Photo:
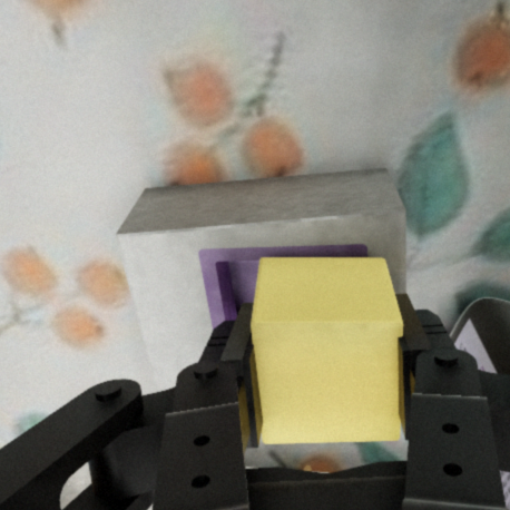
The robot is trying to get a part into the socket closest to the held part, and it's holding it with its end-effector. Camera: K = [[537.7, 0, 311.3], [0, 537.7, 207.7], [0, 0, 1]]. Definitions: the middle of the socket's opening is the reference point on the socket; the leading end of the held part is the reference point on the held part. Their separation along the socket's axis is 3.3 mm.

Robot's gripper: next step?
Tilt the part's rear end 2° right and 4° to the far side, pivoting on its leading end. Shift the part 10.6 mm left and 3.4 mm to the far side. Then slide it straight in.

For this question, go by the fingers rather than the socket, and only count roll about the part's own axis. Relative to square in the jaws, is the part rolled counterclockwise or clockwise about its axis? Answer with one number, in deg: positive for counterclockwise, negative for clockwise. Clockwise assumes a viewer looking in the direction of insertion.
-1

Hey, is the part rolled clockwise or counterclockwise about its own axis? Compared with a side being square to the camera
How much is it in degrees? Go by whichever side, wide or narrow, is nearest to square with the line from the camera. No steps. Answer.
counterclockwise, 1°

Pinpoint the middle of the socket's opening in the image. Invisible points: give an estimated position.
[290, 316]

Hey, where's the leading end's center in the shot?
[325, 311]

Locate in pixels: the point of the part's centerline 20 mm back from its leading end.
[327, 351]

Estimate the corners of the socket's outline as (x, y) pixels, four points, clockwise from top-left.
[215, 262], [353, 250], [359, 364], [234, 374]

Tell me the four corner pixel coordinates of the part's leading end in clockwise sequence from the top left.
[259, 256], [385, 250], [387, 362], [270, 367]

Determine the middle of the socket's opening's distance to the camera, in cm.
16.8 cm

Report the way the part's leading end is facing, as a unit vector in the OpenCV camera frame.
[0.00, -0.35, 0.94]

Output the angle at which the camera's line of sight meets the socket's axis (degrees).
36°

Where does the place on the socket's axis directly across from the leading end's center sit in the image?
[290, 322]

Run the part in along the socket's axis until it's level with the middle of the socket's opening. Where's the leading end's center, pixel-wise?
[325, 305]

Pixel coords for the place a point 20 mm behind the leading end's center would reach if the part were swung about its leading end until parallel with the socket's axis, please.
[330, 355]

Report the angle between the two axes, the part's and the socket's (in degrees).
5°

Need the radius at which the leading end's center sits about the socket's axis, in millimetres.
11.1 mm
